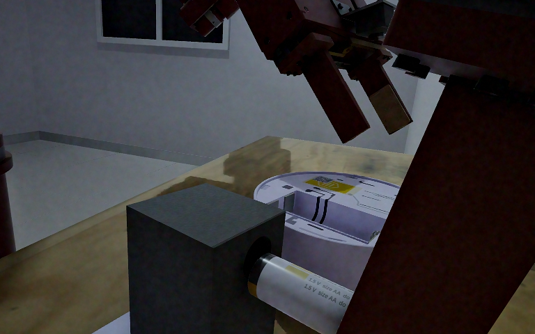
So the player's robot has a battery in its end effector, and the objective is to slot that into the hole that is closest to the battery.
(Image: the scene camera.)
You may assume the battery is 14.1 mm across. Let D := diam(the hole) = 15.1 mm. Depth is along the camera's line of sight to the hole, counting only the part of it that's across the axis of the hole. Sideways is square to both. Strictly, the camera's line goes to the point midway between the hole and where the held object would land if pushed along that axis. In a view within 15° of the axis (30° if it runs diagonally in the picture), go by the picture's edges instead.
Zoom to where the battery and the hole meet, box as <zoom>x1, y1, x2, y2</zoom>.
<zoom>190, 164, 360, 334</zoom>
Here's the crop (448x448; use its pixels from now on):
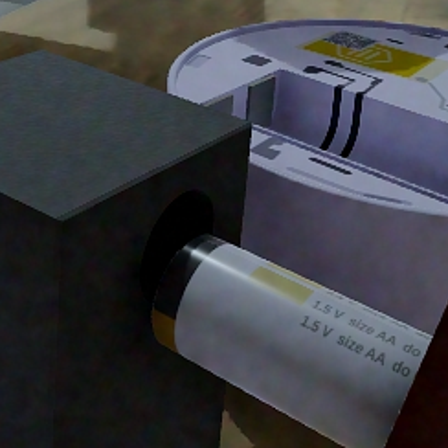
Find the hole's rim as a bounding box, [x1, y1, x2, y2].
[140, 189, 213, 306]
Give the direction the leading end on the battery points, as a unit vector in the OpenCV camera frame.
[-0.81, -0.24, 0.53]
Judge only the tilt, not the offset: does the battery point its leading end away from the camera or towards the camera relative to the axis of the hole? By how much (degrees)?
1° towards
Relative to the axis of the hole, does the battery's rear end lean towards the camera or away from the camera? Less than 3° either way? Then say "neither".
neither
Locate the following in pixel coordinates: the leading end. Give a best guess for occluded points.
(184, 287)
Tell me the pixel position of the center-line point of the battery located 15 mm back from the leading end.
(290, 341)
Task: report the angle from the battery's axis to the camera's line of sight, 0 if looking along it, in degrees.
63
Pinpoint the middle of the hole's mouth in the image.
(178, 247)
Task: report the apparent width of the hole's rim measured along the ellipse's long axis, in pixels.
124
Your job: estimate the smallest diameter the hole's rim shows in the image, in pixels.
60
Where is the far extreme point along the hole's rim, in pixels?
(204, 260)
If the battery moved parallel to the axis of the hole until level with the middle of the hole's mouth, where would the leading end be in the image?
(165, 278)
